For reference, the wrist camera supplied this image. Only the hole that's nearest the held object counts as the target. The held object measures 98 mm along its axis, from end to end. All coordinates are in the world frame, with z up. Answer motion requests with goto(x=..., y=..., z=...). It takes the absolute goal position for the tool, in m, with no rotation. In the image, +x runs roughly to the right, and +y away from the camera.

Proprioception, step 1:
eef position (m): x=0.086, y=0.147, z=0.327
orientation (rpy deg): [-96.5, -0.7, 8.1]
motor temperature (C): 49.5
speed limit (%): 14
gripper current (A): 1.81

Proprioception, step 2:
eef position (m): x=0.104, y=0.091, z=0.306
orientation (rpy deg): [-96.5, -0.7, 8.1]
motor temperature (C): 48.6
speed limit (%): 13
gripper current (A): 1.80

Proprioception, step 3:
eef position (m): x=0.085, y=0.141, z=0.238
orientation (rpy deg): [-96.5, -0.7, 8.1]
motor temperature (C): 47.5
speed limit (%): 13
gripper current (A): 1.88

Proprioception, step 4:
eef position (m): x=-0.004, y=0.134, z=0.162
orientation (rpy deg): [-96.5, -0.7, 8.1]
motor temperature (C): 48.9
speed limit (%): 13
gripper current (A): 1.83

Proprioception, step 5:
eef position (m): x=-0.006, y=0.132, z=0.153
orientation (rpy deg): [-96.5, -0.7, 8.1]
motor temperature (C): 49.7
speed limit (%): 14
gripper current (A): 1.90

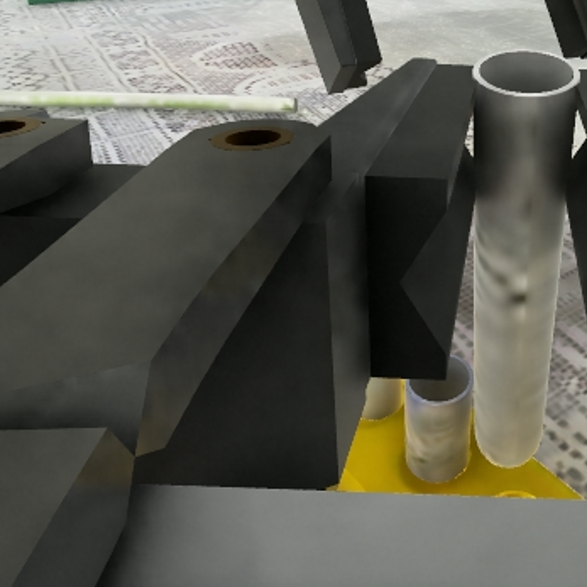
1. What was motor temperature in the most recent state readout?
49.7 C
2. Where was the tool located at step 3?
x=0.085, y=0.141, z=0.238
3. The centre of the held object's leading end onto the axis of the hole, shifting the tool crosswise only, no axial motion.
goto(x=-0.002, y=0.126, z=0.153)
